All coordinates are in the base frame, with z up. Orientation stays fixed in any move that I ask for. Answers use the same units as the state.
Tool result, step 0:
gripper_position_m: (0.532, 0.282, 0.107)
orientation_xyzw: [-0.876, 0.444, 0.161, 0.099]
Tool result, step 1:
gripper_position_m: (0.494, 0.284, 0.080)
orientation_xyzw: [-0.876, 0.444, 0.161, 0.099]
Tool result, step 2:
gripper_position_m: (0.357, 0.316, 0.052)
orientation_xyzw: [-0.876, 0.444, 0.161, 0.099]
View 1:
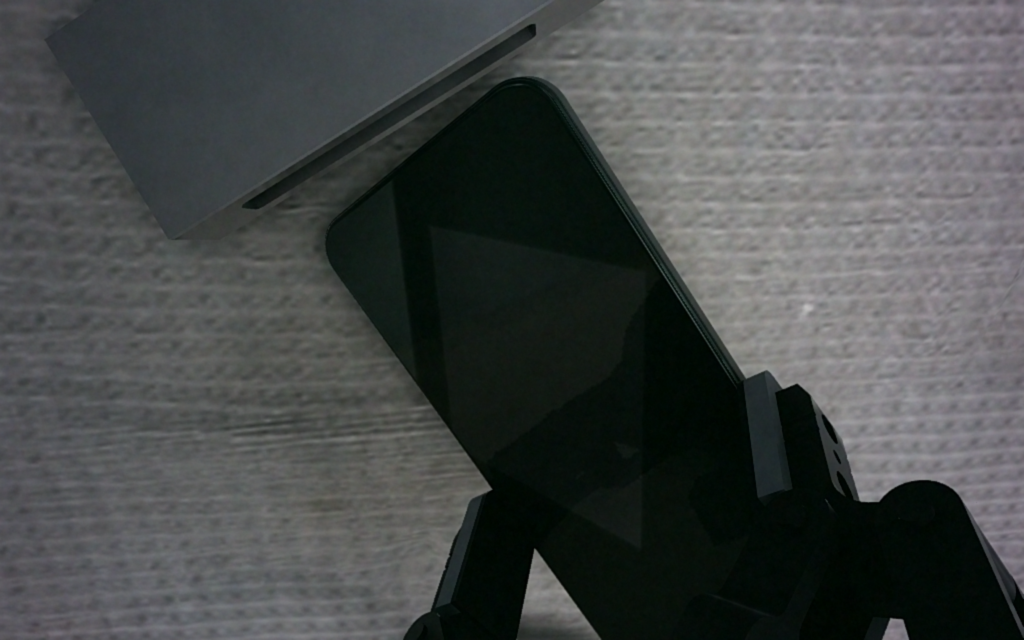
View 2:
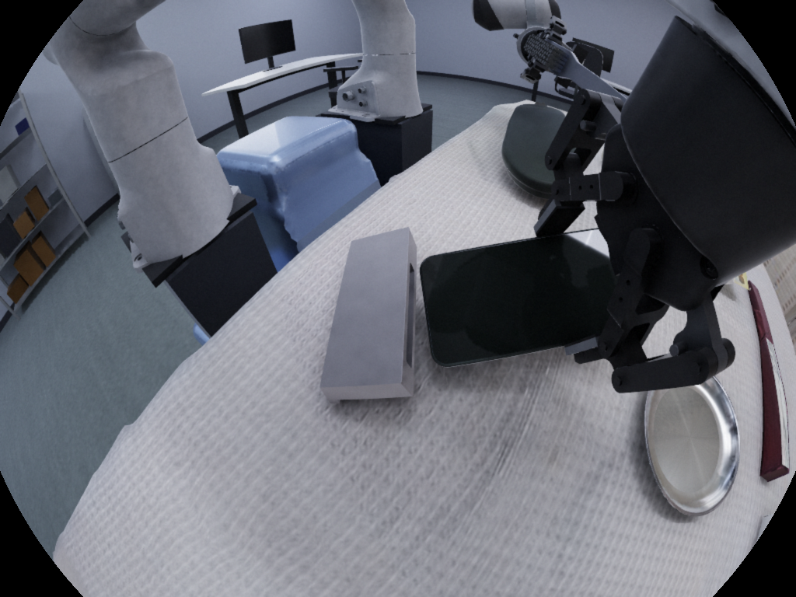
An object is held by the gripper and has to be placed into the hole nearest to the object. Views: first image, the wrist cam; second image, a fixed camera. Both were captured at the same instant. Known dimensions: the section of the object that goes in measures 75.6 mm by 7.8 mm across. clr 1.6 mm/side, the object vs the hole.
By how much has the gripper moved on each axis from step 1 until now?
(-0.137, 0.032, -0.028)
